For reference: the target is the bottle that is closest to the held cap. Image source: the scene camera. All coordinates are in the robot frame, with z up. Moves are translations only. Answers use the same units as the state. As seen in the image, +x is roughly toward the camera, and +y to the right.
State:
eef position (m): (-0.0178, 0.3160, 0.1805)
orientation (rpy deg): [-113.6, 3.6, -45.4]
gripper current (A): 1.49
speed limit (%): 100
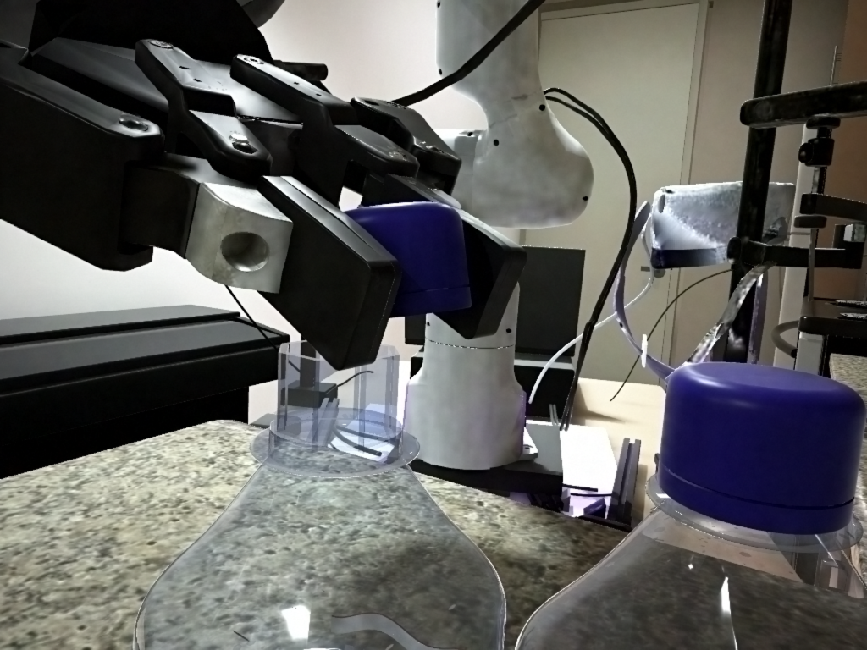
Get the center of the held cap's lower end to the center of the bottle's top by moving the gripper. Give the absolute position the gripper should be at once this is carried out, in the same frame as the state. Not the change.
(-0.0116, 0.3051, 0.1742)
